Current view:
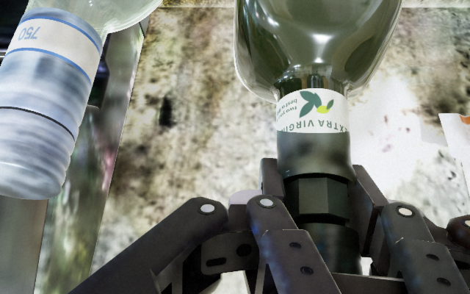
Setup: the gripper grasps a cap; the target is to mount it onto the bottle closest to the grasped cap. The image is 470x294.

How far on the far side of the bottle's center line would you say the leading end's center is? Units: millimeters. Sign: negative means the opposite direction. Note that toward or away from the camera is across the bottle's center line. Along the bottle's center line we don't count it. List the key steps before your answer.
Leading end at (315, 235), bottle at (315, 224)
Gap along the axis ≈ 3.4 mm
Pushed straight on, it lands at (315, 227)
Its miss has a component of 2.6 px away from the camera
Scale that way ≈ 0.84 px/mm
Offset = 2.6 / 0.84 = 3.1 mm
Answer: 3.1

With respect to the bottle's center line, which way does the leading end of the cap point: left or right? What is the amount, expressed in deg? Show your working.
Leading end at (315, 235)
10 mm back along its center line: (316, 263)
If it were straight, that would be at (316, 263)
The difference has a component of 0.2 px right
At about 2.82 px/mm, that's 0.2 / 2.82 = 0.1 mm
Its back end leans asin(0.1 / 10) = 1° that way, so its leading end points left
Answer: left, 1°
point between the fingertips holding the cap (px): (308, 181)
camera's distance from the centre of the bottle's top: 15.4 cm
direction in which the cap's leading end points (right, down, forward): [0.06, -0.88, 0.48]
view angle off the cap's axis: 74°
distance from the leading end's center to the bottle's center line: 3.1 mm
